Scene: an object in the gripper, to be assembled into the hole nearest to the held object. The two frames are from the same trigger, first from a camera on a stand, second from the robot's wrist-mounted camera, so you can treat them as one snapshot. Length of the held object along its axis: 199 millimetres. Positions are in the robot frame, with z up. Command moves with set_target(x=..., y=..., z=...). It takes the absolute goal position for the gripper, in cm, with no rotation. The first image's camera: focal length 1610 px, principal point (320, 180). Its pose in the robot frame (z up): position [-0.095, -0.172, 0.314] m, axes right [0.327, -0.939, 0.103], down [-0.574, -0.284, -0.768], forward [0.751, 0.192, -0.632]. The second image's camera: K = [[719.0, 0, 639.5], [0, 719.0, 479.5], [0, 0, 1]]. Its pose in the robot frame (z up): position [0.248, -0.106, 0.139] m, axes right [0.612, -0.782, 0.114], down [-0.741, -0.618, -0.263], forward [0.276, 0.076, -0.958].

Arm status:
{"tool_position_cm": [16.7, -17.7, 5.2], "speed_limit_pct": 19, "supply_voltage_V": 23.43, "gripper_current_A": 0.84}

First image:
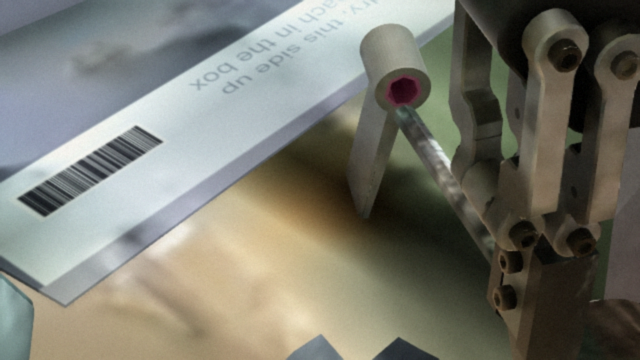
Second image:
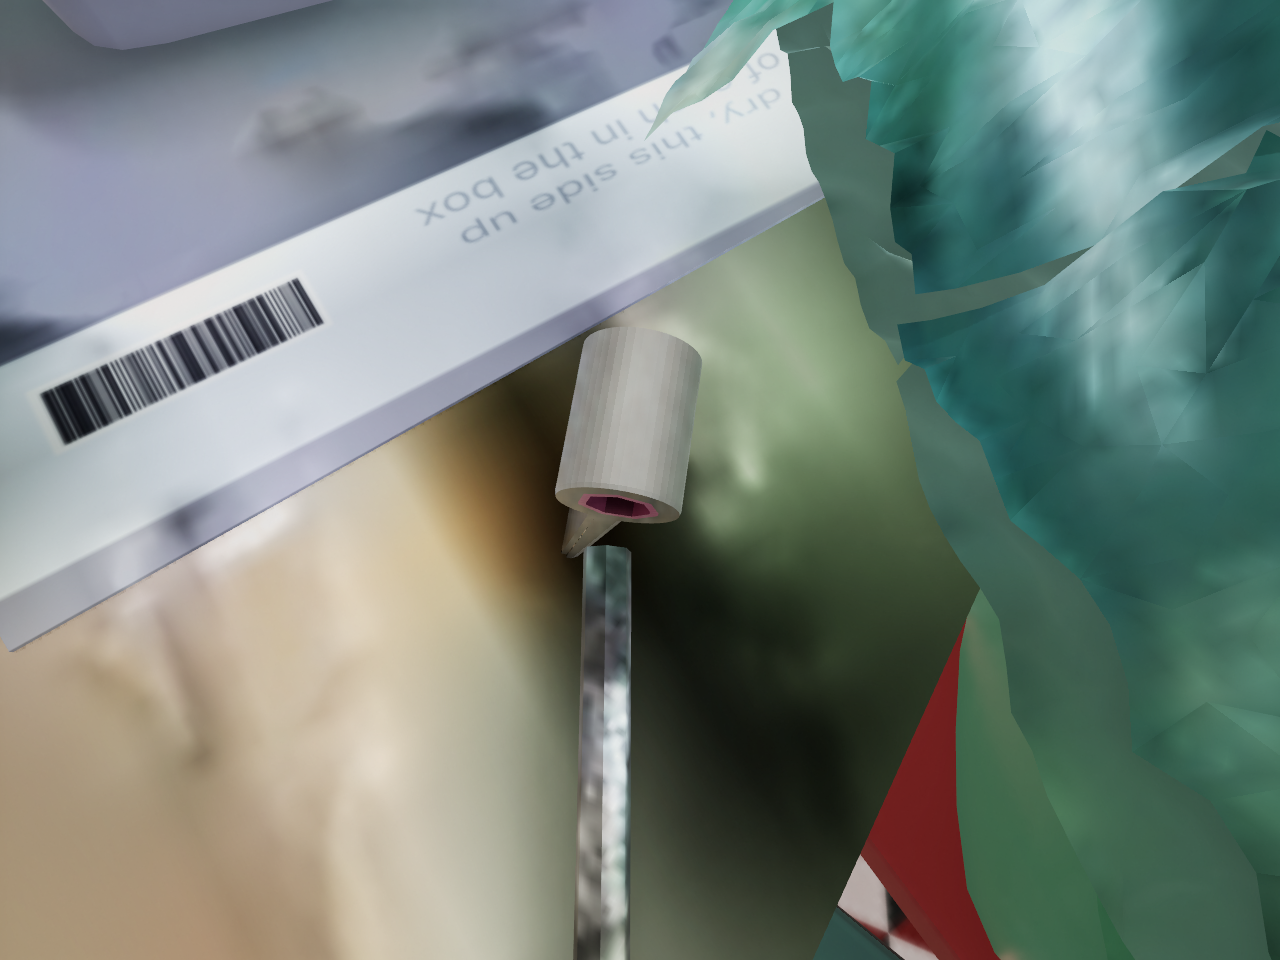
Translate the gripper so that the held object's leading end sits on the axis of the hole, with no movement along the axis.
set_target(x=16.7, y=-17.7, z=5.6)
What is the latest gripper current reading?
0.84 A
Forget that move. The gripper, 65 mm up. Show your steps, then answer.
Now at [16.7, -17.7, 5.2]
Move by [0.0, 0.0, 6.5]
x: 16.7 + 0.0 = 16.7
y: -17.7 + 0.0 = -17.7
z: 5.2 + 6.5 = 11.7
Answer: set_target(x=16.7, y=-17.7, z=11.7)
